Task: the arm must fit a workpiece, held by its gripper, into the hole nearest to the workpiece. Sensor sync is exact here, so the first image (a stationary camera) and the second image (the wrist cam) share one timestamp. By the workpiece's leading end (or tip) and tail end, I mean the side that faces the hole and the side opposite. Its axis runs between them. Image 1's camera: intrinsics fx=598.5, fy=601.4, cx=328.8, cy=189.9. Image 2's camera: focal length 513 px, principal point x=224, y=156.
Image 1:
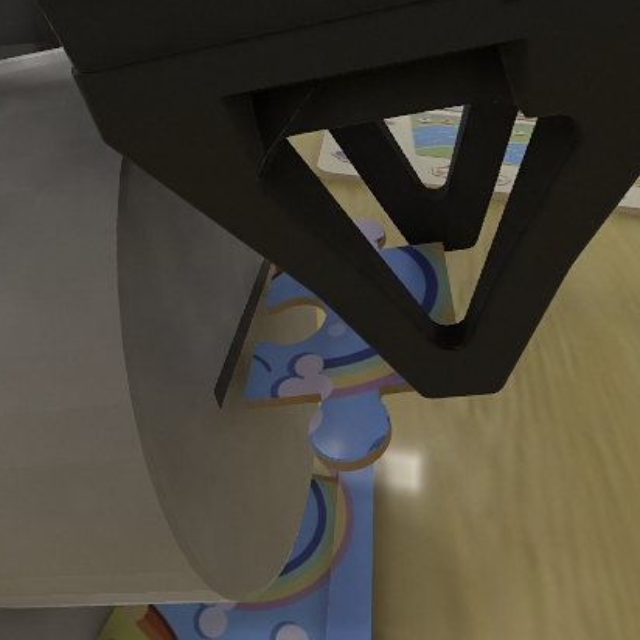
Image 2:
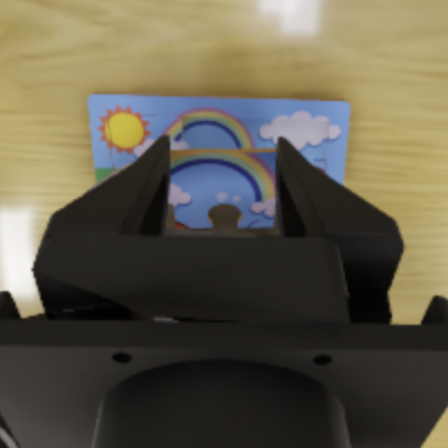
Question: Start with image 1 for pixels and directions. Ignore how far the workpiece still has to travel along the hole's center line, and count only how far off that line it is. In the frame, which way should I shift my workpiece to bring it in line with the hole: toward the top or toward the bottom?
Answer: top
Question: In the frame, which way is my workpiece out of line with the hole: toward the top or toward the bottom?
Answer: bottom
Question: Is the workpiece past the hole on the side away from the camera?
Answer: No
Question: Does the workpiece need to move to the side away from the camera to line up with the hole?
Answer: Yes
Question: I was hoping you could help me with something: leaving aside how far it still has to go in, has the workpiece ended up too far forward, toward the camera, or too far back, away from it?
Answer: forward
